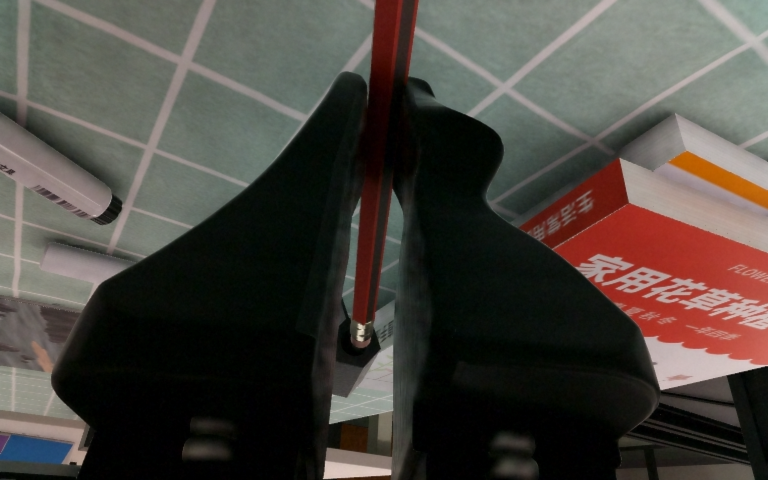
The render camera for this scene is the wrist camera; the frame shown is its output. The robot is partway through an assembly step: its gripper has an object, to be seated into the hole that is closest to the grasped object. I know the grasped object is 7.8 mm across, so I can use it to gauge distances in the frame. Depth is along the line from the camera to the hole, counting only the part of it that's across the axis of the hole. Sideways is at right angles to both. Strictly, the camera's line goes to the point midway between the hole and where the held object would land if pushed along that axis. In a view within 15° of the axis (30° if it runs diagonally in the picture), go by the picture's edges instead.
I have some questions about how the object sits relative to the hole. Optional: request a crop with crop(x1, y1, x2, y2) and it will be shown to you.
crop(310, 290, 410, 390)
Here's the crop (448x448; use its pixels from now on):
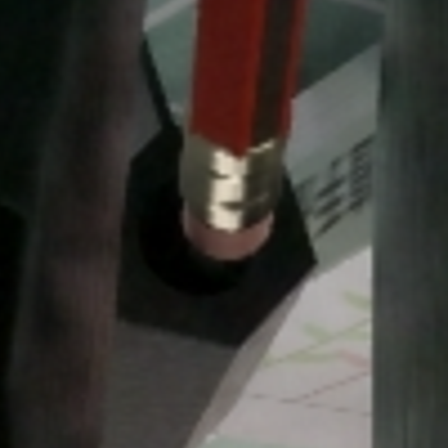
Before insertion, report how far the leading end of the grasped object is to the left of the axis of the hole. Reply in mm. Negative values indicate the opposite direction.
-1.5
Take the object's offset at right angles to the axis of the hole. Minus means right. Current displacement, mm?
-1.5 mm
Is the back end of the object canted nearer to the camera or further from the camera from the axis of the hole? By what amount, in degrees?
further, 8 deg
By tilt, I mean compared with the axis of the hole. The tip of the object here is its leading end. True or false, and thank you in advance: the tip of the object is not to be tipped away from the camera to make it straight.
False
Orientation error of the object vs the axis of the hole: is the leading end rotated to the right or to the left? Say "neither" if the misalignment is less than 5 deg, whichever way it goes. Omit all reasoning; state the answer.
right
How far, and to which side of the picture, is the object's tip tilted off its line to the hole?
8° to the right
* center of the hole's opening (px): [201, 232]
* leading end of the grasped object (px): [226, 225]
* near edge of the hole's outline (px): [176, 291]
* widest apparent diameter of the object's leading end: 88 px
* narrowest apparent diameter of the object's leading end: 79 px
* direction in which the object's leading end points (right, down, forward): [-0.09, 0.63, 0.77]
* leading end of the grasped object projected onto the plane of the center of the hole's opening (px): [222, 234]
